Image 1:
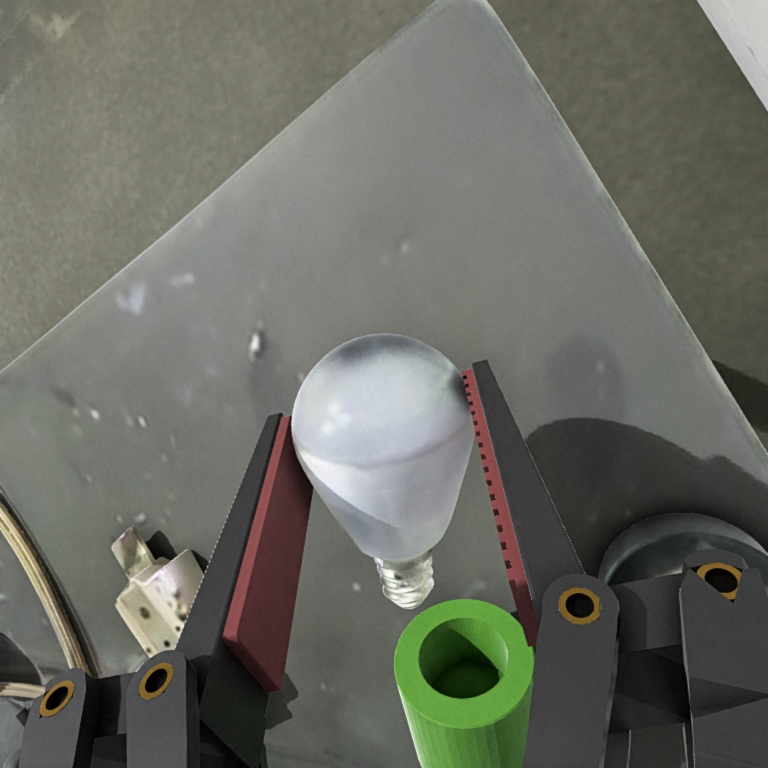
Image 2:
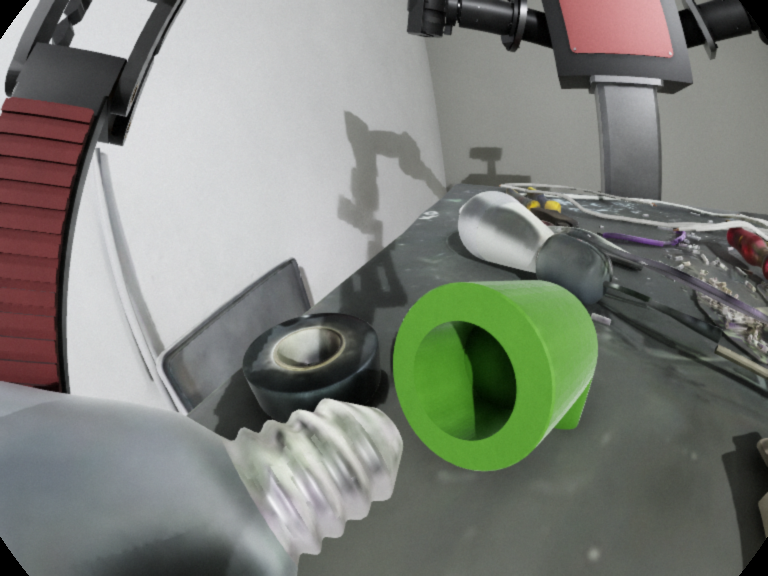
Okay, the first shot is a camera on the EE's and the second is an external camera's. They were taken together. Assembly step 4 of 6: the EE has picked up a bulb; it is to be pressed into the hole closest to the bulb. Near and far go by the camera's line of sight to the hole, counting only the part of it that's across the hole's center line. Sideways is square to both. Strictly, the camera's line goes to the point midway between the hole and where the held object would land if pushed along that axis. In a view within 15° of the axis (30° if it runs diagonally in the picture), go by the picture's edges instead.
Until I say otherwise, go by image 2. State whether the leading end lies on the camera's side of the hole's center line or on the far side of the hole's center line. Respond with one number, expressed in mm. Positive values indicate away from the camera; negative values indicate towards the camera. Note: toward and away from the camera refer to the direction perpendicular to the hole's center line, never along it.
-13.5

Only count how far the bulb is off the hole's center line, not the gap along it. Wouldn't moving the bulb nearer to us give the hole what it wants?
No
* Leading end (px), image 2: (389, 428)
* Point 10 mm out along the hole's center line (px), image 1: (458, 636)
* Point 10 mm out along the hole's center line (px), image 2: (433, 393)
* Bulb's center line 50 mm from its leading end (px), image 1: (387, 459)
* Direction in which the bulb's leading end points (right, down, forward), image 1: [0.15, 0.96, 0.24]

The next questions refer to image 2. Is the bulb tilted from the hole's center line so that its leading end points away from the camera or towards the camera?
Towards

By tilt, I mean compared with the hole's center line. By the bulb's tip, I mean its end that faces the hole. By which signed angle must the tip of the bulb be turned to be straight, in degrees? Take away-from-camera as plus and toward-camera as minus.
+9°
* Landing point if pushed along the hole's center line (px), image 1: (427, 672)
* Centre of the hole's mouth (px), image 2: (459, 382)
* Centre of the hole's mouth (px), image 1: (462, 655)
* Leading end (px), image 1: (411, 603)

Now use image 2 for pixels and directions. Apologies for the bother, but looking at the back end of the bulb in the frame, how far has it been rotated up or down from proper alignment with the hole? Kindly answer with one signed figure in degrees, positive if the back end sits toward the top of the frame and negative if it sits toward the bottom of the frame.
-10°
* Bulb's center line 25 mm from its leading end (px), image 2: (227, 513)
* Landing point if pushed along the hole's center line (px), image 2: (505, 373)
